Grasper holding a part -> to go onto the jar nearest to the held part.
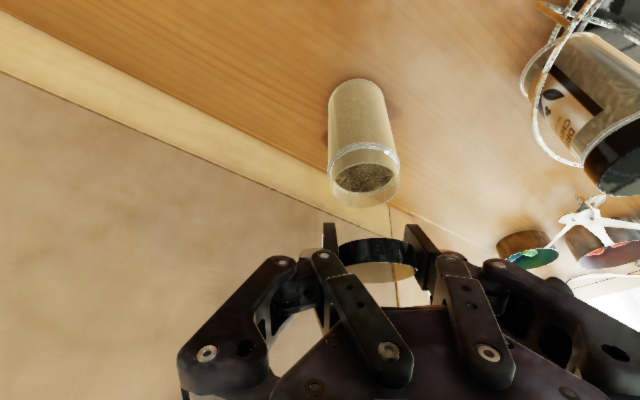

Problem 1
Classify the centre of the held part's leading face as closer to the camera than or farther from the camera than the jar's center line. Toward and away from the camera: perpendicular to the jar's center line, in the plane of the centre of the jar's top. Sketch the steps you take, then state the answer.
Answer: Leading end at (373, 252), jar at (364, 187)
Gap along the axis ≈ 30.2 mm
Pushed straight on, it lands at (368, 210)
Its miss has a component of 23.5 px farther from the camera
Scale that way ≈ 1.04 px/mm
Offset = 23.5 / 1.04 = 22.6 mm
Final answer: Farther

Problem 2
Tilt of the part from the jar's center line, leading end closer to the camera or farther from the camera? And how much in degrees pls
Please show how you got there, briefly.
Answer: Leading end at (373, 252)
10 mm back along its center line: (374, 269)
If it were straight, that would be at (375, 268)
The difference has a component of 1.3 px farther from the camera
At about 0.8 px/mm, that's 1.3 / 0.8 = 1.6 mm
Its back end leans asin(1.6 / 10) = 9° that way, so its leading end points closer to the camera
Final answer: 9 degrees closer

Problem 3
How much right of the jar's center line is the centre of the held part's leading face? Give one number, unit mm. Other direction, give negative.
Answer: 0.7

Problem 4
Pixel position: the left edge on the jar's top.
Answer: (330, 191)

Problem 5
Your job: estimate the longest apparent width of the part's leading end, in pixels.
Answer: 80

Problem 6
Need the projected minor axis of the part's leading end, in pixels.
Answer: 27

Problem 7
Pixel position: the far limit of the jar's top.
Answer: (367, 208)

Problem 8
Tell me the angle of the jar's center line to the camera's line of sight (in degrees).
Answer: 48

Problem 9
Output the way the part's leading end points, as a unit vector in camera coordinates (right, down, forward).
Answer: [0.02, -0.86, 0.50]
